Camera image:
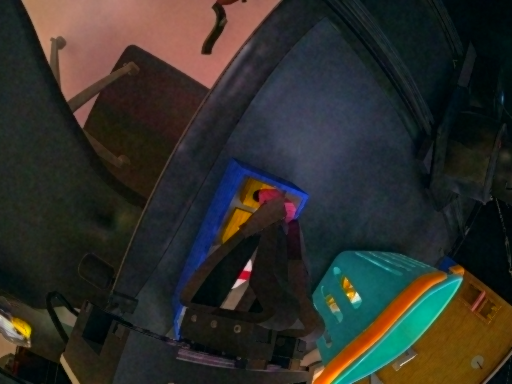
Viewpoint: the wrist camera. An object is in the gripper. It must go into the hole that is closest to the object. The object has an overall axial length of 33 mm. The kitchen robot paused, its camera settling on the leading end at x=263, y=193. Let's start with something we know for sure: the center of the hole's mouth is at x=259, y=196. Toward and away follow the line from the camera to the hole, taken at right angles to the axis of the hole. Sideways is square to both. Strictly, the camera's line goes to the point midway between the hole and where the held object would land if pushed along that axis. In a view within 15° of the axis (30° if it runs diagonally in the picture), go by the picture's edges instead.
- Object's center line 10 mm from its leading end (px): x=268, y=198
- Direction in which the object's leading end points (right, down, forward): [-0.40, -0.41, 0.82]
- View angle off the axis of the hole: 31°
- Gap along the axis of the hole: 9 mm
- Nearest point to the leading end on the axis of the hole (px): x=263, y=200
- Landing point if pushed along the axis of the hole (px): x=259, y=189
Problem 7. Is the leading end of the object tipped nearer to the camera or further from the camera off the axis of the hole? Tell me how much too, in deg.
5° nearer
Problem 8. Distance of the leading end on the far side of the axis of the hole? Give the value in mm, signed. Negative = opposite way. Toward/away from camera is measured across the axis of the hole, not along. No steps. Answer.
-5
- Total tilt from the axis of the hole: 5°
